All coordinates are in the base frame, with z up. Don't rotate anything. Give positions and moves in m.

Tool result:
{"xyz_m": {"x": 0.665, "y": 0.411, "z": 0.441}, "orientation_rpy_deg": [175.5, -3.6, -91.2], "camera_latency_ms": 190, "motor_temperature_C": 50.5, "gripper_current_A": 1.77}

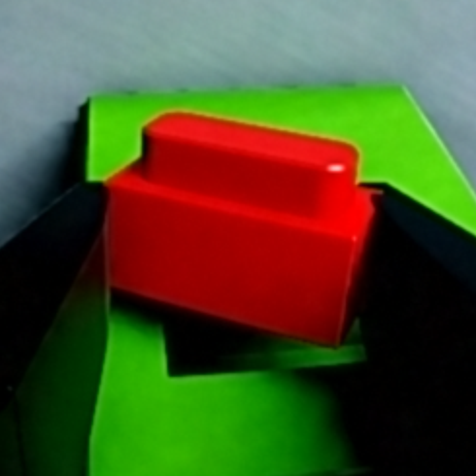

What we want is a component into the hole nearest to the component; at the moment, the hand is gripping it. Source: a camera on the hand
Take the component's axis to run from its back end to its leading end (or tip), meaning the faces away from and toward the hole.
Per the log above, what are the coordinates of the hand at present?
{"x": 0.665, "y": 0.411, "z": 0.441}
